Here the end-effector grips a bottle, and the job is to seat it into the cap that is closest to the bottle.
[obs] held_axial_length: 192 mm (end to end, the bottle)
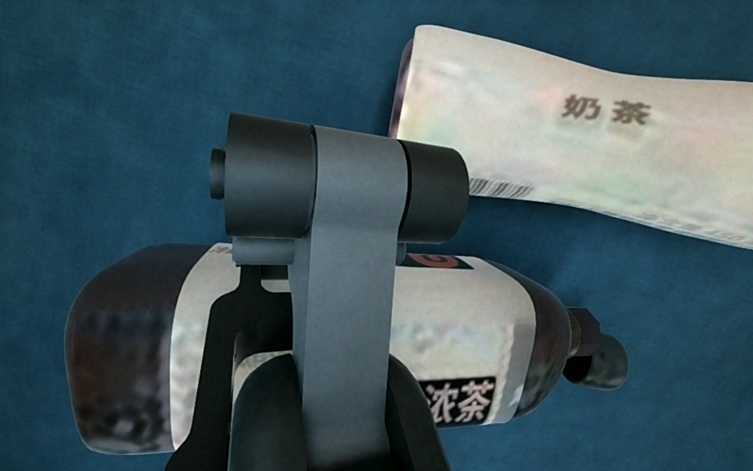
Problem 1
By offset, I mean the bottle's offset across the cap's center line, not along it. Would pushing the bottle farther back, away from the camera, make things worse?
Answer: No
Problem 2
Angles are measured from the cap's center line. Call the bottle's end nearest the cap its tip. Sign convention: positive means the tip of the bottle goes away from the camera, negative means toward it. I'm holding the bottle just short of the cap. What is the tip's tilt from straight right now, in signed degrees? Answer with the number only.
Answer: 12
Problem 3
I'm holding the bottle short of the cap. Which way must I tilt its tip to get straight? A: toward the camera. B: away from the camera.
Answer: A
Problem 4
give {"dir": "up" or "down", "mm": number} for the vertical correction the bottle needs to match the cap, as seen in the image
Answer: {"dir": "down", "mm": 12}
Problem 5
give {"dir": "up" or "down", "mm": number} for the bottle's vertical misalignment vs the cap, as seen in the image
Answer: {"dir": "up", "mm": 12}
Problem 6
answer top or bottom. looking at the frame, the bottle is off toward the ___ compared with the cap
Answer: top
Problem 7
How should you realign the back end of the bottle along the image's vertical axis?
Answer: Tilt it up
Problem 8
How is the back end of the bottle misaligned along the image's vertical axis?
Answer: Tilted down
